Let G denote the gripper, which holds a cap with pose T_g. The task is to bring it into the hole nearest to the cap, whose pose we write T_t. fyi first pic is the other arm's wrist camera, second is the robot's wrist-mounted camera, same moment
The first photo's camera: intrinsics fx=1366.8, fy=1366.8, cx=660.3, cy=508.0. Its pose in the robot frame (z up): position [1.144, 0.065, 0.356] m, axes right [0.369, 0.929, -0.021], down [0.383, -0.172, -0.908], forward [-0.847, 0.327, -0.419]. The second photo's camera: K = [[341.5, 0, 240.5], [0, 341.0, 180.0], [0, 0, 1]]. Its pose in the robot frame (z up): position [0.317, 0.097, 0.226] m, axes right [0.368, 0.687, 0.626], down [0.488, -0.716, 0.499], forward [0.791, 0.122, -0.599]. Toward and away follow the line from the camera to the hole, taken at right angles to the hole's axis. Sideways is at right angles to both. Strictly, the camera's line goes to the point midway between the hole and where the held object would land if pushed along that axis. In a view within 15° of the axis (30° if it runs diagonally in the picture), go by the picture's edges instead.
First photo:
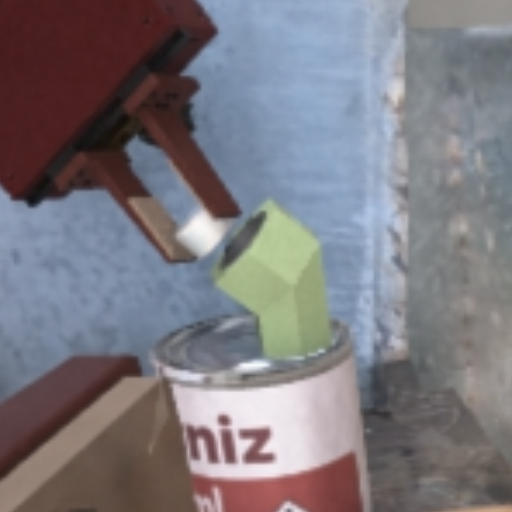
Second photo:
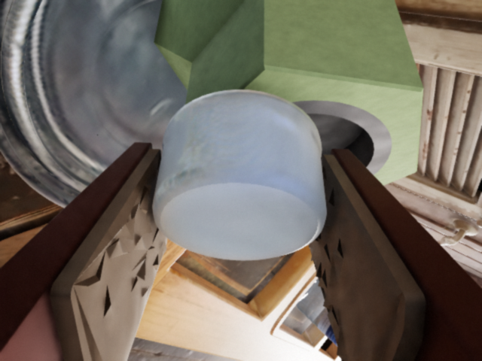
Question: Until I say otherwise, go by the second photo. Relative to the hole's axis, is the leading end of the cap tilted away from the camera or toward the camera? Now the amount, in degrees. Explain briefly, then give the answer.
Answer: If it were straight, the cap would be seen about 54° from end-on
It's seen about 48° from end-on
Its tail end leans 54 - 48 = 6° toward the camera, so its leading end points away from the camera
Answer: Away, 6°
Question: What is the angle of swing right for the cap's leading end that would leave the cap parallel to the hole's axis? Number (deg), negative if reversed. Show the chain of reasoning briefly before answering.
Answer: Leading end at [241, 151]
10 mm back along its center line: [240, 192]
If it were straight, that would be at [240, 195]
The difference has a component of 0.7 px right
At about 5.37 px/mm, that's 0.7 / 5.37 = 0.1 mm
Its tail end leans asin(0.1 / 10) = 1° that way, so its leading end points left
Answer: 1
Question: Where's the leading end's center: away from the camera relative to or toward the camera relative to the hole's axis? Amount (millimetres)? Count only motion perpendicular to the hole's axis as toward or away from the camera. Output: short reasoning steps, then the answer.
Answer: The second photo: leading end at [241, 151], hole at [302, 159]
The first photo: leading end at [218, 238], hole at [242, 240]
Let g be the gap along the axis, d the offset away from the second photo's camera, and s the offset to the right in the second photo
s ≈ -13.3 mm
In the second photo it looks -2.5 mm out along the axis: 0.83 g + 0.56 d + 0.05 s = -2.5
In the first photo it looks 10.7 mm out along the axis: 0.98 g - 0.19 d - 0.08 s = 10.7
Solving: g = 7.1 mm, d = -13.9 mm
Answer: Toward, 13.9 mm
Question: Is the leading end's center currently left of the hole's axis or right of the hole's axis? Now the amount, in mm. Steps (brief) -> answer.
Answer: Leading end at [241, 151], hole at [302, 159]
Gap along the axis ≈ 7.2 mm
Pushed straight in, it lands at [243, 124]
Its miss has a component of 58.7 px left
Scale that way ≈ 4.42 px/mm
Offset = 58.7 / 4.42 = 13.3 mm
Answer: Left, 13.3 mm
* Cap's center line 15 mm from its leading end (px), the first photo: [195, 219]
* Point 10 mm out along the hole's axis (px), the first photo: [227, 228]
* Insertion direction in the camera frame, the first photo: [0.67, 0.53, 0.53]
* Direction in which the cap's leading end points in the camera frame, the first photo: [0.67, 0.59, 0.45]
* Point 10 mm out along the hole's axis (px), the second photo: [305, 195]
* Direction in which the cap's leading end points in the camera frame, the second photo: [0.03, -0.80, 0.60]
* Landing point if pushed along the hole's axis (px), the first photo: [229, 246]
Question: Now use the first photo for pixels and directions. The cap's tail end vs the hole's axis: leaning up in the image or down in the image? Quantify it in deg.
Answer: Up, 3°
